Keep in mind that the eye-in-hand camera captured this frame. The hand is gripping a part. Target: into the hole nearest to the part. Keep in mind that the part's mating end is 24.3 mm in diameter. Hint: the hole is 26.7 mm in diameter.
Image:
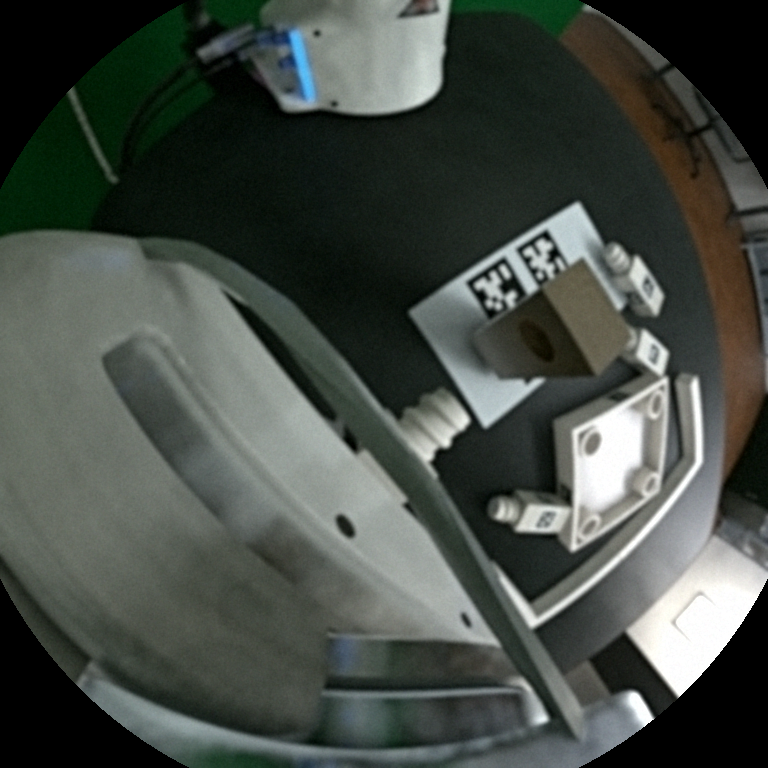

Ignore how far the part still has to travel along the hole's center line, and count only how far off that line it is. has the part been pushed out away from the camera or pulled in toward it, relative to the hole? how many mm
pulled in toward the camera, 9 mm
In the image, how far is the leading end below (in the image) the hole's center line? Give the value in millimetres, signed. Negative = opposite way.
0
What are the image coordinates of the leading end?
[455, 404]
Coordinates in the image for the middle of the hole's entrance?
[536, 341]
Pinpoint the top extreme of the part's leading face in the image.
[441, 387]
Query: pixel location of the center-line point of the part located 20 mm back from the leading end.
[419, 433]
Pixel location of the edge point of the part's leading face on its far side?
[453, 406]
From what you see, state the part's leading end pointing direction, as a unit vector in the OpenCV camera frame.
[0.78, -0.62, -0.01]
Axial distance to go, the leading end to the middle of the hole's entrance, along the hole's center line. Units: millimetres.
54 mm
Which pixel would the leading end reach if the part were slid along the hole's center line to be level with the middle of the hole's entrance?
[542, 336]
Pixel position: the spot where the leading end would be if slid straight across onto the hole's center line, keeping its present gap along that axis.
[453, 405]
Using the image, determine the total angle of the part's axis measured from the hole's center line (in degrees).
3.0
